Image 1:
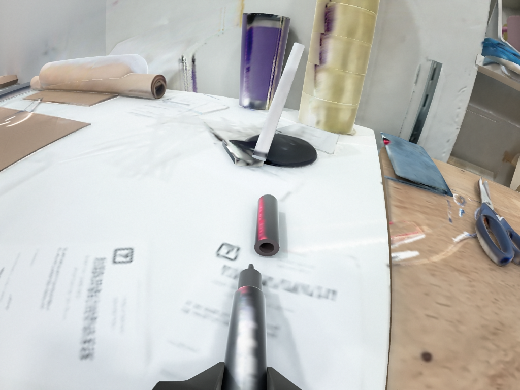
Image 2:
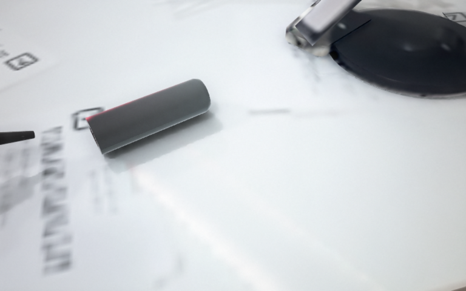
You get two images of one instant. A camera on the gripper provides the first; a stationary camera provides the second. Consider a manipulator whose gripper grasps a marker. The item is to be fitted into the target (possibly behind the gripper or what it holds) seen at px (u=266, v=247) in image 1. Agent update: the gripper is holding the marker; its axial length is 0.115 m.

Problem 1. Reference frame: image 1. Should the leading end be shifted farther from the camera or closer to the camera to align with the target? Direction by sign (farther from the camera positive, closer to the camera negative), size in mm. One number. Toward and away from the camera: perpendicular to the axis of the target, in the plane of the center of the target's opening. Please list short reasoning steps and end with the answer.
Image 1: leading end at (250, 265), target at (266, 247)
Image 2: leading end at (34, 134), target at (93, 136)
Let g be the gap along the axis, d the offset away from image 1's camera, and s the offset to the right in image 1
s ≈ -8.5 mm
In image 1 it looks 9.8 mm out along the axis: 0.71 g + 0.7 d + 0.03 s = 9.8
In image 2 it looks 18.6 mm out along the axis: 1.0 g + 0.02 d - 0.03 s = 18.6
Solving: g = 18.4 mm, d = -4.3 mm
=> 4.3

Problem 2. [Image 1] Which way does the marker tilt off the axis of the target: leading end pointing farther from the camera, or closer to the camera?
farther
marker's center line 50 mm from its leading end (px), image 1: (247, 330)
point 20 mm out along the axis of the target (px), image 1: (266, 273)
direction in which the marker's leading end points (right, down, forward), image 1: [0.00, -0.27, 0.96]
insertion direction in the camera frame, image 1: [0.04, -0.56, 0.83]
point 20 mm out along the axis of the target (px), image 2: (39, 157)
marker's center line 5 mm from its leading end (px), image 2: (18, 136)
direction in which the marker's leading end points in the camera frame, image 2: [0.80, -0.15, 0.58]
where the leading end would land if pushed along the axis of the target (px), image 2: (83, 116)
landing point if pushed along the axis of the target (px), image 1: (252, 241)
